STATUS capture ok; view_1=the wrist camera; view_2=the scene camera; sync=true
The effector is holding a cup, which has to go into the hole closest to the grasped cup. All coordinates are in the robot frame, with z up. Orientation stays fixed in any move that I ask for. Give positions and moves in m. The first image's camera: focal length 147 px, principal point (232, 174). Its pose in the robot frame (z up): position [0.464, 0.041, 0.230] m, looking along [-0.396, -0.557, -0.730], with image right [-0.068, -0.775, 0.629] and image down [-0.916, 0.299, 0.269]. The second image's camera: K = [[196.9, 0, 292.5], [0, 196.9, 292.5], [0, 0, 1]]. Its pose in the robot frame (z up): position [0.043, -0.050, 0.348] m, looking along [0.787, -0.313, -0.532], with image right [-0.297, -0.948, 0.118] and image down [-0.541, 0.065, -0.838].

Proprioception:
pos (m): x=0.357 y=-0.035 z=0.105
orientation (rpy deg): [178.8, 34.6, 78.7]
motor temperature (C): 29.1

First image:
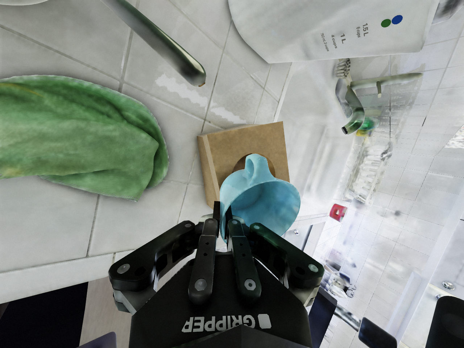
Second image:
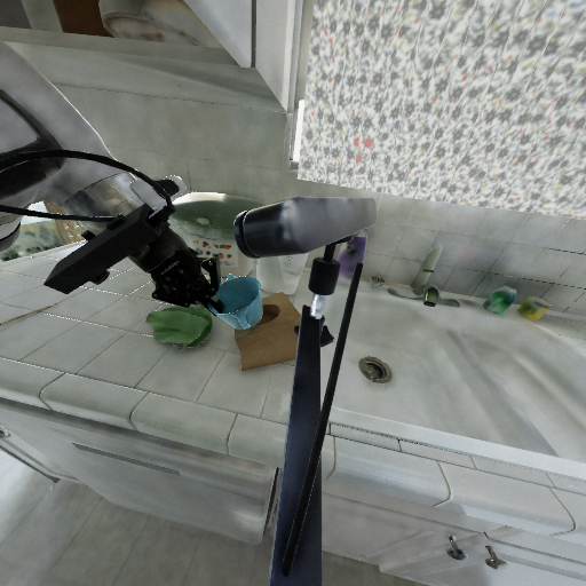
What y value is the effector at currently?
-0.035 m
